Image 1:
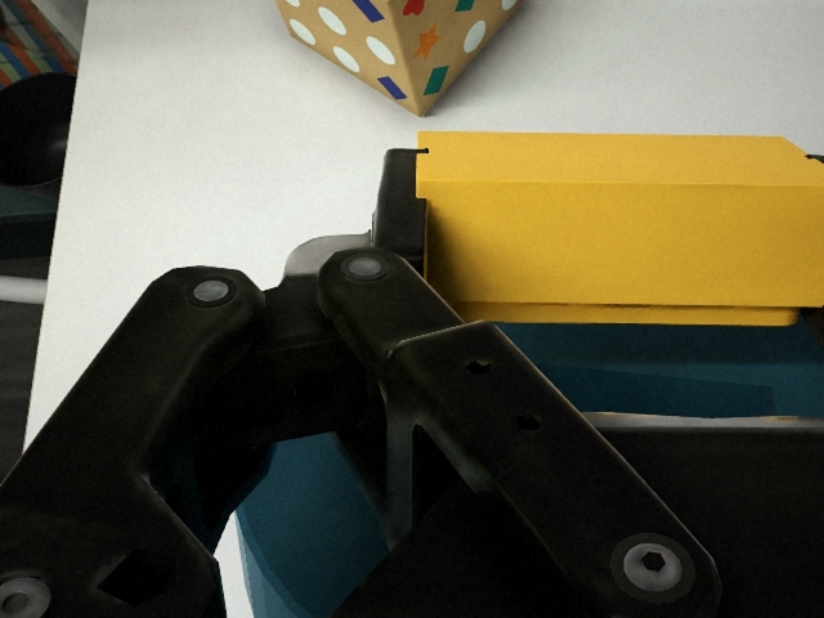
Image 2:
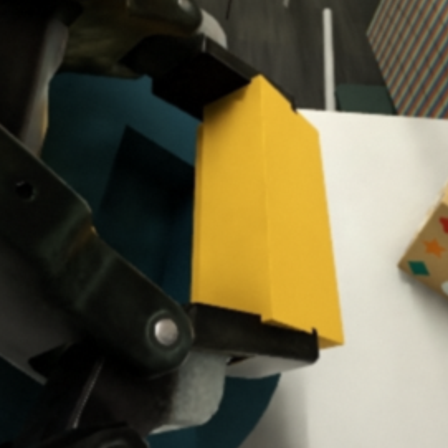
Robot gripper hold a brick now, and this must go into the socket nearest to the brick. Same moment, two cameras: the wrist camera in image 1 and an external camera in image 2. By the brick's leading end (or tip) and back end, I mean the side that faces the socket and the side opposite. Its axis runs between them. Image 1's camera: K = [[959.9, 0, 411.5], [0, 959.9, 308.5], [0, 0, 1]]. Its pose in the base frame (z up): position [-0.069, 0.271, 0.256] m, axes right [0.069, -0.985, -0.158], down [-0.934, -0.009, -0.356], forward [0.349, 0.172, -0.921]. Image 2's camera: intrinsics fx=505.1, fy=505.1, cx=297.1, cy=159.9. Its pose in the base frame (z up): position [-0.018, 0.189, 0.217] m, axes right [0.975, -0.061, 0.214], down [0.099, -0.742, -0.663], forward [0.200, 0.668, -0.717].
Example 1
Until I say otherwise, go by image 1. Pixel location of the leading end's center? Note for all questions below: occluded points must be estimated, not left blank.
(602, 293)
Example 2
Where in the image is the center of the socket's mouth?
(588, 424)
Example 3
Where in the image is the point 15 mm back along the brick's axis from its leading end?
(611, 208)
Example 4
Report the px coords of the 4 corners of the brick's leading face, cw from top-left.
(430, 263), (750, 268), (803, 328), (431, 322)
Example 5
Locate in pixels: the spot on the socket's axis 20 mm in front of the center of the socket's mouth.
(600, 328)
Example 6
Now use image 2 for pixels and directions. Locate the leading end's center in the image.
(225, 230)
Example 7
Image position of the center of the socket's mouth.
(148, 238)
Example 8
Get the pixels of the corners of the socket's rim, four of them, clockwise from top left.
(126, 124), (207, 175), (175, 373), (57, 336)
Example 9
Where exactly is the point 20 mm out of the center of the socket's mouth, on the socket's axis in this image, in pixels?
(195, 213)
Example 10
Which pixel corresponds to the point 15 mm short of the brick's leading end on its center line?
(271, 214)
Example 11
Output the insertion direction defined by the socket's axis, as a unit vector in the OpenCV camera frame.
[-0.75, 0.41, 0.51]
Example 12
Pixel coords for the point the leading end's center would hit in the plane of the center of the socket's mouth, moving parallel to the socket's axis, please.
(177, 253)
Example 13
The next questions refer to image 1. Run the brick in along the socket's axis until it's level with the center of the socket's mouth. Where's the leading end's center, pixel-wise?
(591, 388)
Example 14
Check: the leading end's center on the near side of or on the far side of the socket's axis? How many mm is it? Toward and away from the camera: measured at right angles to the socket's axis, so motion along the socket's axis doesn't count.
10 mm to the far side
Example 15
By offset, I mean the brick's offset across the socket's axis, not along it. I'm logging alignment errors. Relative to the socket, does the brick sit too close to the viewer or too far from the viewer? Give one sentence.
It sits too far from the viewer.
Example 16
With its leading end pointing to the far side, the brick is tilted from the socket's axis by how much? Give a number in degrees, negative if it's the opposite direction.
-10
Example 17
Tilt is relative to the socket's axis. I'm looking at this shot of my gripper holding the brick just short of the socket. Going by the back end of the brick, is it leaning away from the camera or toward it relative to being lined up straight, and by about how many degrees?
Away from the camera, 10°
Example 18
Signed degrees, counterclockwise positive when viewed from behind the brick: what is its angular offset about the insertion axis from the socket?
+9
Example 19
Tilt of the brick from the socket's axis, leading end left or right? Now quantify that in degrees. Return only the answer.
1 deg right
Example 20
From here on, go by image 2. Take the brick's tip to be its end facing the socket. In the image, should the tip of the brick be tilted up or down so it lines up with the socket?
down
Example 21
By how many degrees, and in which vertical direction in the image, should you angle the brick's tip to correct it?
7° down
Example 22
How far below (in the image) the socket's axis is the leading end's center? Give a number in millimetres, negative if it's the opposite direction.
8
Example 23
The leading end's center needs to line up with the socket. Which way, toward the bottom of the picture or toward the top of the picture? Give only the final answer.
Up
